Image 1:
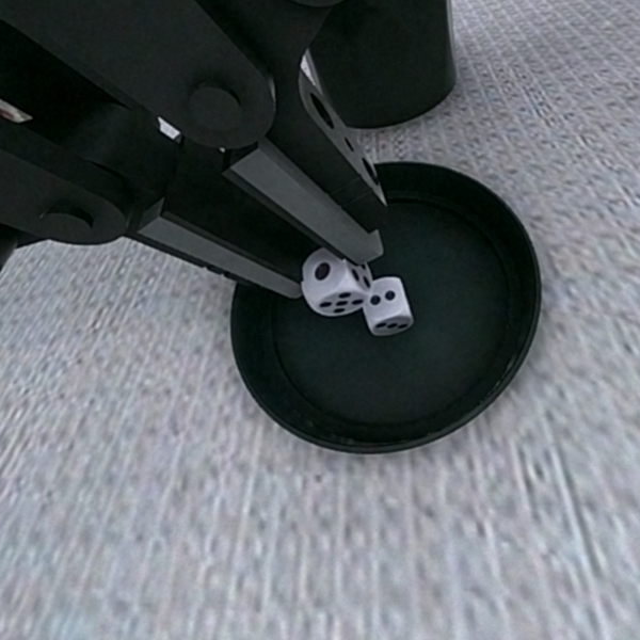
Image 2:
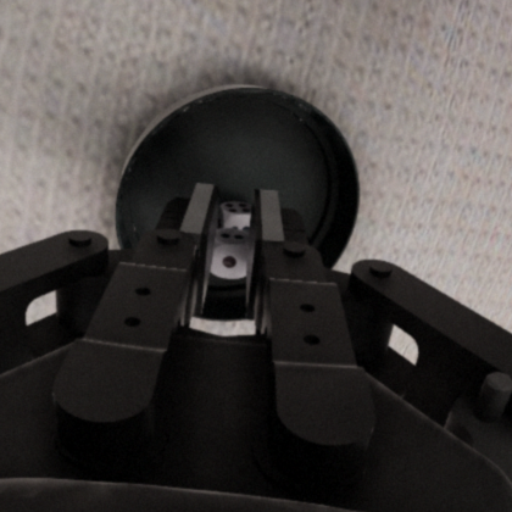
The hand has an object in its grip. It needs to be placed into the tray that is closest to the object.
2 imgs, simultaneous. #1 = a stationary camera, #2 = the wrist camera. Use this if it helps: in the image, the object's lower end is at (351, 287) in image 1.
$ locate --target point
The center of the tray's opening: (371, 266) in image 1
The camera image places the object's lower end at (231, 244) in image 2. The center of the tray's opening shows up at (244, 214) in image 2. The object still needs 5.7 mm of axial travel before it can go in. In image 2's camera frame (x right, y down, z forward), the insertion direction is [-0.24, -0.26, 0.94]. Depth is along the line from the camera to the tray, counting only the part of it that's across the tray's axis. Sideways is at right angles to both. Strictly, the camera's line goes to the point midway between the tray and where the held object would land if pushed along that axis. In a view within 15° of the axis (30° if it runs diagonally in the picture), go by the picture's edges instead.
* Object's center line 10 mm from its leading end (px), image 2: (229, 259)
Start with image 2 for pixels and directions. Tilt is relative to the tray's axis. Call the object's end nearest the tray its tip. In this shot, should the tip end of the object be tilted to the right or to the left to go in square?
It should be tilted to the left.
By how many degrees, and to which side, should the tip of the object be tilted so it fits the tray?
15° to the left
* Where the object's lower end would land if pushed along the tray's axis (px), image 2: (227, 236)
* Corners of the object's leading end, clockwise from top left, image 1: (328, 277), (366, 257), (377, 300), (335, 319)
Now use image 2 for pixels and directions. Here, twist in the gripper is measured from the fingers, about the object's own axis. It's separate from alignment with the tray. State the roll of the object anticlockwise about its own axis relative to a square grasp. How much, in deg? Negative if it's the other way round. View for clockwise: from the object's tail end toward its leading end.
0
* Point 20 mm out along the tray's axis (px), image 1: (348, 221)
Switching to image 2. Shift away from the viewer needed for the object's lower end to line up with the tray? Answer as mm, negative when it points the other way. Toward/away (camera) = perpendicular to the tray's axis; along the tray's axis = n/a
-3.7
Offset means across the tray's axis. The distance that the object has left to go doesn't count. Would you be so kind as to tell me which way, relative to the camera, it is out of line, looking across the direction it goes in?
Away from the camera
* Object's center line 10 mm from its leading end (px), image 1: (326, 273)
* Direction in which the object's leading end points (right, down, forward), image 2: [0.04, -0.28, 0.96]
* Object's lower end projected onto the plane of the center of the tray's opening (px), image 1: (358, 297)
